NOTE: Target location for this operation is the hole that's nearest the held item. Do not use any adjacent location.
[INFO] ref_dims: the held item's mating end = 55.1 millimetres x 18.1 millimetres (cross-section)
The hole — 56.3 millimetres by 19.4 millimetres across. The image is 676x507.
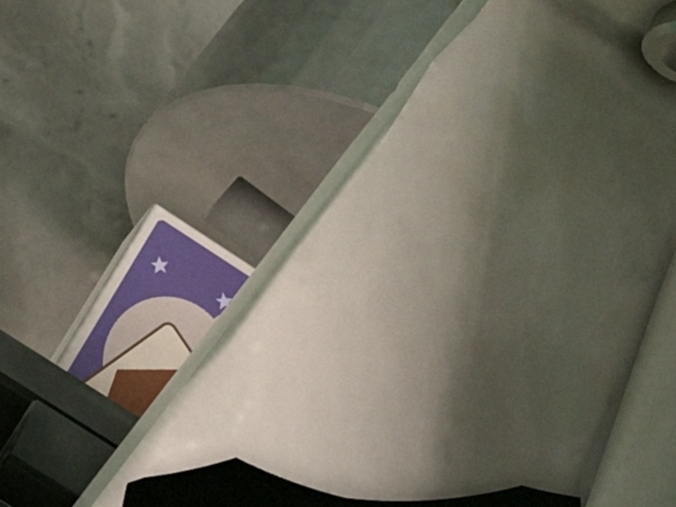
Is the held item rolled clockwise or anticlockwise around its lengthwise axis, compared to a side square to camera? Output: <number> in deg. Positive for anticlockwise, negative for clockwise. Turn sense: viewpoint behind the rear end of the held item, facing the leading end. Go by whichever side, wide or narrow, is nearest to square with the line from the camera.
-13.4
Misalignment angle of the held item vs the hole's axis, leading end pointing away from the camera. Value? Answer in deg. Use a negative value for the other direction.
-2.0
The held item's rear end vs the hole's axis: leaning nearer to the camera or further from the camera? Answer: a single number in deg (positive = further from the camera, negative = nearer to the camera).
2.0
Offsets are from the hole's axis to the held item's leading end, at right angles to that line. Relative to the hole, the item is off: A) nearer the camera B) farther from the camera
A
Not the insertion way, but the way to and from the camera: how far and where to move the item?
11 mm farther from the camera
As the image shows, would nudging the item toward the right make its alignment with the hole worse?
No
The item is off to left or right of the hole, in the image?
Left
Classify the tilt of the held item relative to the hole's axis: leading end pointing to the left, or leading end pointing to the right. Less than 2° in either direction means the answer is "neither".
Left
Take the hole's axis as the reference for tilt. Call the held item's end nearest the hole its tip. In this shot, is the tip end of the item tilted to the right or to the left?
It's tilted to the left.
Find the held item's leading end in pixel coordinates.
(270, 306)
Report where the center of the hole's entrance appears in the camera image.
(337, 285)
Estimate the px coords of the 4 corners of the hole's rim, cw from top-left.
(239, 174), (486, 359), (426, 386), (201, 218)
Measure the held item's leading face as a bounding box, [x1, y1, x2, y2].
[124, 199, 429, 402]
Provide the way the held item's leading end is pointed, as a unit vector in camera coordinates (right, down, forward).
[0.47, -0.75, 0.46]
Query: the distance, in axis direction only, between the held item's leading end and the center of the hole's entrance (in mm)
18 mm
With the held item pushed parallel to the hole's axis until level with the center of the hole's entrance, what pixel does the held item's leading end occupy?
(314, 234)
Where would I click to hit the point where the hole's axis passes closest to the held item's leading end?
(296, 356)
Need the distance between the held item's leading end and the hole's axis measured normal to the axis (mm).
14 mm
